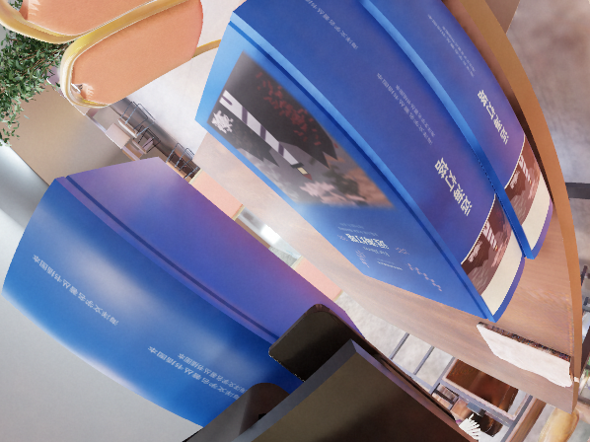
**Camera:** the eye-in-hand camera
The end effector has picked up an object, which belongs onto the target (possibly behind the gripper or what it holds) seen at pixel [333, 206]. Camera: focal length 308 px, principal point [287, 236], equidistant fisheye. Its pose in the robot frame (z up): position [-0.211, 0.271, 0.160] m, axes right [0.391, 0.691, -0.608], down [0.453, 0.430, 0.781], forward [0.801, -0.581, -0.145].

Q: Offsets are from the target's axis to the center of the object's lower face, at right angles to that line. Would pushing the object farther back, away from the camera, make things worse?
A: No
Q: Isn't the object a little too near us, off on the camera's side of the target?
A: Yes
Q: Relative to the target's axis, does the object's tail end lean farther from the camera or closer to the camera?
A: Farther
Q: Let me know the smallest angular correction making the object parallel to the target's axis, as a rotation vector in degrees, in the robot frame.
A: [-11, -8, 0]
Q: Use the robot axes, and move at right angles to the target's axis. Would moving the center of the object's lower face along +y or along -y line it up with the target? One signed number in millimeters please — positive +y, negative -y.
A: -5.4
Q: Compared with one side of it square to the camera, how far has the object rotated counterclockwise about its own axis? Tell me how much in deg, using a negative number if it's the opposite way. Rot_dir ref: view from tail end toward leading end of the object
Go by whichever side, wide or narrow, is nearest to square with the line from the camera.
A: -25
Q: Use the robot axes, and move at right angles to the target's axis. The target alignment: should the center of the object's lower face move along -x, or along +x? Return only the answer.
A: +x
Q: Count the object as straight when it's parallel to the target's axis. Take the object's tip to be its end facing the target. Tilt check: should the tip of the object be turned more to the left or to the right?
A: left
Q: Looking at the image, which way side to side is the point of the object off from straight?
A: Right
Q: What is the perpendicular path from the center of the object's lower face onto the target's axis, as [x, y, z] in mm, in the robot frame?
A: [4.8, -5.4, 0.0]
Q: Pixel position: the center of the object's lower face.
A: [278, 283]
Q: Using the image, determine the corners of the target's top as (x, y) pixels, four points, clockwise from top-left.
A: [231, 10], [496, 323], [363, 274], [193, 119]
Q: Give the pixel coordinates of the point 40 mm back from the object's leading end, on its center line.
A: [234, 329]
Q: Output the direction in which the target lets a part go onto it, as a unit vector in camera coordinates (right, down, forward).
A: [0.61, -0.78, 0.14]
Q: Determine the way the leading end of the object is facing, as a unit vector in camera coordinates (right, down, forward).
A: [0.67, -0.74, -0.08]
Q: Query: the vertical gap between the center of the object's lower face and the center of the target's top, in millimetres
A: 58.9 mm
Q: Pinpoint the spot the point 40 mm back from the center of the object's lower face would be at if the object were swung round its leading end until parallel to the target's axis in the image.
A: [236, 337]
